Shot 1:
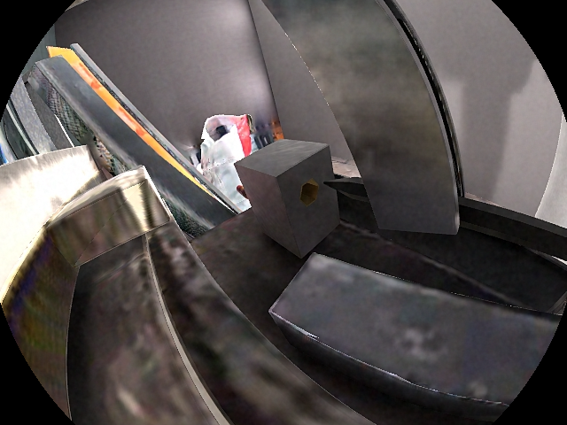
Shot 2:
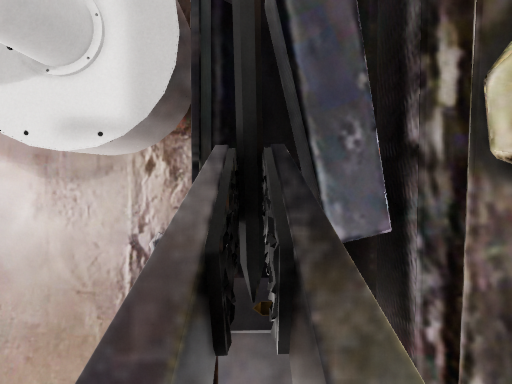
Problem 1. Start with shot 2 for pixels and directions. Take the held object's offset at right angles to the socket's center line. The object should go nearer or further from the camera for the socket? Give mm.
Further, 3.0 mm.

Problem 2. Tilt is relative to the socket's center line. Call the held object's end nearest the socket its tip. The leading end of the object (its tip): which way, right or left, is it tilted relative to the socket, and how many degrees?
Right, 2°

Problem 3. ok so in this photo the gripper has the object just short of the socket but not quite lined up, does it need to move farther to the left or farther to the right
farther to the right

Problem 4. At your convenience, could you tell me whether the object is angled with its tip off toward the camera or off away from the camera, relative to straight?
Away

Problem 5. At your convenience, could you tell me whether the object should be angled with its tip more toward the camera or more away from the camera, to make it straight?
Toward

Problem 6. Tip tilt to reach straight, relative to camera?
6° toward the camera.
